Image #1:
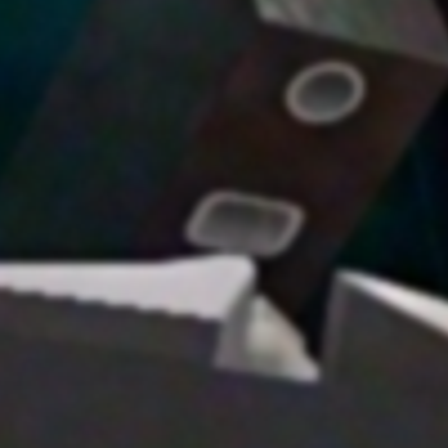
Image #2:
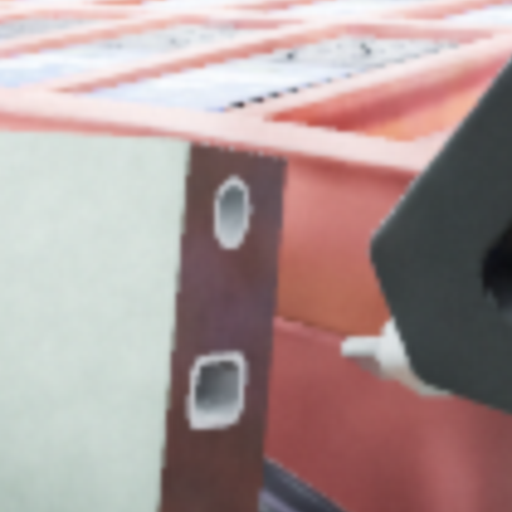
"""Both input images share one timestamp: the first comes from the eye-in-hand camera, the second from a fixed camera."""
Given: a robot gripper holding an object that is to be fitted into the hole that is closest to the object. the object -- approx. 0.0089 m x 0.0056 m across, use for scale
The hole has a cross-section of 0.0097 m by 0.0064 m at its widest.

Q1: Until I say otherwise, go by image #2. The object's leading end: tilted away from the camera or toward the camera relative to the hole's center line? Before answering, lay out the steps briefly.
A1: If it were straight, the object would be seen about 66° from end-on
It's seen about 47° from end-on
Its rear end leans 66 - 47 = 19° toward the camera, so its leading end points away from the camera
Answer: Away

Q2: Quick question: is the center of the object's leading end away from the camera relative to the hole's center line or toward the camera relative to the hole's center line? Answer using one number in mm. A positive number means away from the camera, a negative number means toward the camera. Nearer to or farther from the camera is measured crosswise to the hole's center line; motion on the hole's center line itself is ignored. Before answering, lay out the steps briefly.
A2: Image #2: leading end at (361, 359), hole at (217, 390)
Image #1: leading end at (276, 320), hole at (244, 224)
Let g be the gap along the axis, d the offset away from image #2's camera, and s the offset downward in image #2
s ≈ -5.2 mm
In image #2 it looks 14.1 mm out along the axis: 0.87 g + 0.49 d + 0.01 s = 14.1
In image #1 it looks 0.8 mm across the axis (right is positive): 0.75 d - 0.66 s = 0.8
Solving: g = 18.2 mm, d = -3.5 mm
Answer: -3.5

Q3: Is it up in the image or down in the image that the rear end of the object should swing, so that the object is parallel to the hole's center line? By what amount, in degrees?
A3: Down, 6 degrees

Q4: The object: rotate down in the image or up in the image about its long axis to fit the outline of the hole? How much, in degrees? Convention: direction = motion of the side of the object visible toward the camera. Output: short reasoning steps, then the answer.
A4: Across its leading end, its midline runs from (359, 367) to (363, 351)
Matched to the hole, that would run from (362, 368) to (361, 350)
So it's rolled about 25° up in the image
Answer: Down, 25 degrees

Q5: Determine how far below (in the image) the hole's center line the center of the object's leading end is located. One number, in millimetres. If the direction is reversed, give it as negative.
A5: -5.2

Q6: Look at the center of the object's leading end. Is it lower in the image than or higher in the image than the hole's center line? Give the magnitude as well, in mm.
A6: Higher, 5.2 mm

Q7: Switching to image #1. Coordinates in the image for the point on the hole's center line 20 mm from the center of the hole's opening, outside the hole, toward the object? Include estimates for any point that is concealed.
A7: (282, 377)

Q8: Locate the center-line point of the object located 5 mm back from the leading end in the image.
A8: (274, 351)

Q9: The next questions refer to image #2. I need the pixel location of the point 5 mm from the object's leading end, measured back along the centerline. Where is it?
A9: (398, 358)

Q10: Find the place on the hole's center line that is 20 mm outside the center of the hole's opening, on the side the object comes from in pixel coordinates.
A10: (385, 415)

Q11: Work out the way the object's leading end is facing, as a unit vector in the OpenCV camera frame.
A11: [-0.67, 0.13, 0.73]

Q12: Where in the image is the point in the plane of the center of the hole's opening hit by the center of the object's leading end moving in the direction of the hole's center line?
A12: (208, 340)

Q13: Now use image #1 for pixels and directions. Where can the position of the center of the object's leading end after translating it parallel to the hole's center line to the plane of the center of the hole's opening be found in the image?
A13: (241, 183)

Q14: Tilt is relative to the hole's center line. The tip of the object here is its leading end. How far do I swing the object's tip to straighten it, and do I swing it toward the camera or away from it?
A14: 18°, toward the camera
